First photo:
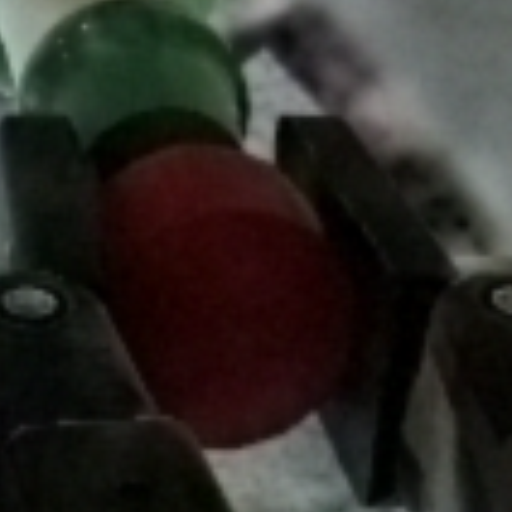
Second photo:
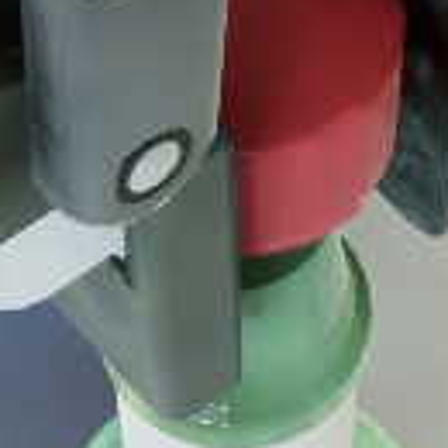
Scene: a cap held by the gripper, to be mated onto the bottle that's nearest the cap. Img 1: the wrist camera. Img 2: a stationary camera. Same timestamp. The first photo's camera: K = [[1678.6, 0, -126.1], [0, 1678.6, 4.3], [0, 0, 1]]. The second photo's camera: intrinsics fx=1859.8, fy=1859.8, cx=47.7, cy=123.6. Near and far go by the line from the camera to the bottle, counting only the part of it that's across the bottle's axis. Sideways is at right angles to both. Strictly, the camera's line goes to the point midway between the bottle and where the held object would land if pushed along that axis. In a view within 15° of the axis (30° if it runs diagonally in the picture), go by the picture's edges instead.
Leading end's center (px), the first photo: [192, 255]
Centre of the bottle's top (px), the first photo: [162, 188]
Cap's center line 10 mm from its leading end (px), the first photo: [212, 307]
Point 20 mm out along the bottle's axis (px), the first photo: [200, 285]
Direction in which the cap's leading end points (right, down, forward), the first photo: [0.00, -0.32, 0.95]
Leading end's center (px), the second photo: [247, 130]
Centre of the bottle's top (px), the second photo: [228, 201]
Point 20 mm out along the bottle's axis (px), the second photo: [222, 61]
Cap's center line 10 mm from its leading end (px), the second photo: [243, 55]
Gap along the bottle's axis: 11.5 mm
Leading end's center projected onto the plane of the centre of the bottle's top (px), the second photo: [249, 206]
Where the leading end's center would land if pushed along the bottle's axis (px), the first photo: [171, 202]
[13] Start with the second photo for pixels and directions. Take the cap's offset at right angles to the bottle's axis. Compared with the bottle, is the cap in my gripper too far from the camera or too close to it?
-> It's too close to the camera.
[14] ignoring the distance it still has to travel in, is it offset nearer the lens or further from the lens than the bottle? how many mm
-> nearer the lens, 0.6 mm
